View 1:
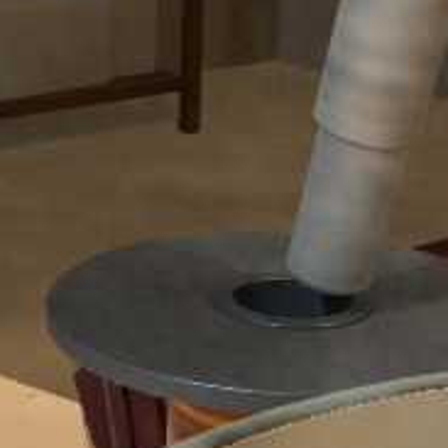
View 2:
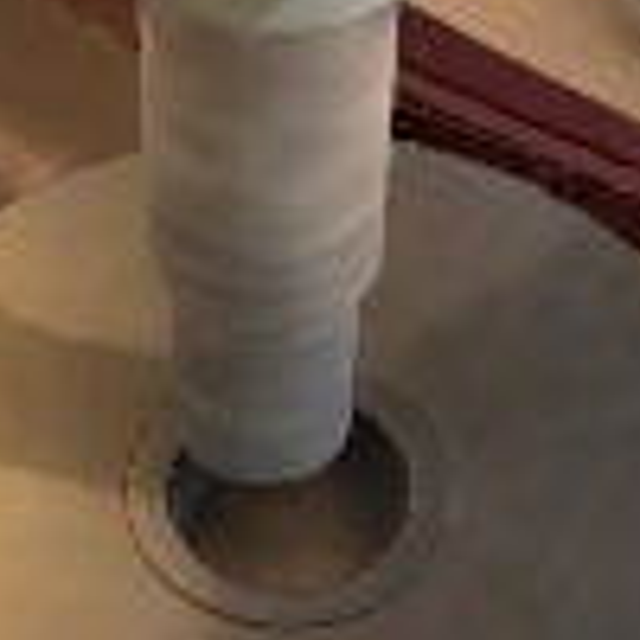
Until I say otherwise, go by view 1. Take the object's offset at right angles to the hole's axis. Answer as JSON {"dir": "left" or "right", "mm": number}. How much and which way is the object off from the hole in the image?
{"dir": "right", "mm": 3.8}

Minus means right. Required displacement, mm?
3.8 mm

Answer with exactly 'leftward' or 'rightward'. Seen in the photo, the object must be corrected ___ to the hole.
leftward

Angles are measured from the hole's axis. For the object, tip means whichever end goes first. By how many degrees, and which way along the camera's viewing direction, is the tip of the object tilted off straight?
8° away from the camera

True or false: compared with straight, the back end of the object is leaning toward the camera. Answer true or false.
true

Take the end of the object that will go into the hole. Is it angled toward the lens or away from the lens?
Away from the lens

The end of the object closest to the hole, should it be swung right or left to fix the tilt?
It should be swung right.

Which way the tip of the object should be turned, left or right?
It should be turned to the right.

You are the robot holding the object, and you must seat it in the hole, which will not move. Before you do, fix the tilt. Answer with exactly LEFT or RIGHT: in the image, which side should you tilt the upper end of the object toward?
LEFT

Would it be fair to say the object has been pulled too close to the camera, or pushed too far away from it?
pulled

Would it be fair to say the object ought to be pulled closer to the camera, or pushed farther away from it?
pushed
